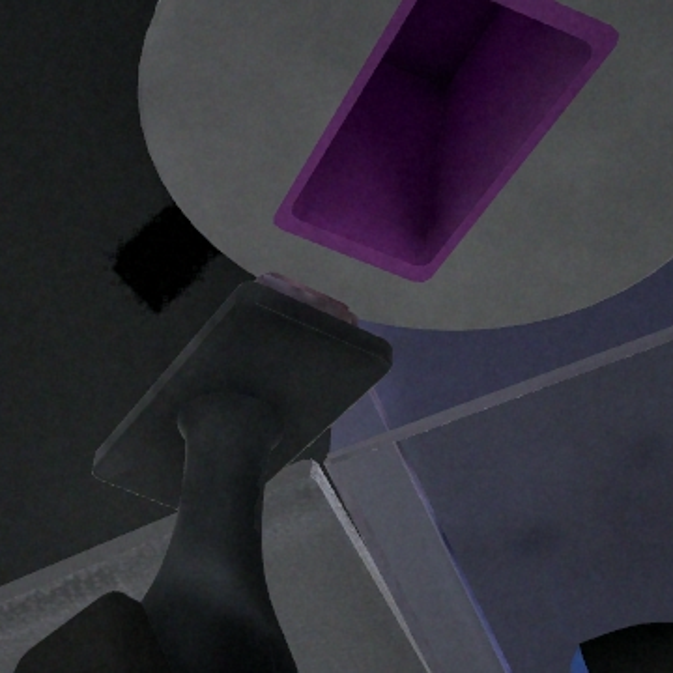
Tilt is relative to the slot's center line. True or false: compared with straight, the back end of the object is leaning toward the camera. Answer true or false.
true
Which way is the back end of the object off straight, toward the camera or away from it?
Toward the camera, by 2°.
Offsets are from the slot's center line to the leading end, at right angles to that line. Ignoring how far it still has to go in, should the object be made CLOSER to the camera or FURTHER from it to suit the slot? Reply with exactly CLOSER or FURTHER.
CLOSER
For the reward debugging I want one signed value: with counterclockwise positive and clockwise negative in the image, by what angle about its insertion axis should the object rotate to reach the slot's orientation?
8°
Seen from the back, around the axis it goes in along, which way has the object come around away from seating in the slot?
Clockwise
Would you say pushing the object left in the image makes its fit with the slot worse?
Yes
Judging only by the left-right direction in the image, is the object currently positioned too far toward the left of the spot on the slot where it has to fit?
Yes
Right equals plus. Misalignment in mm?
-16.9 mm
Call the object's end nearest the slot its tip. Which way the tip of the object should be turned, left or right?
It should be turned to the right.
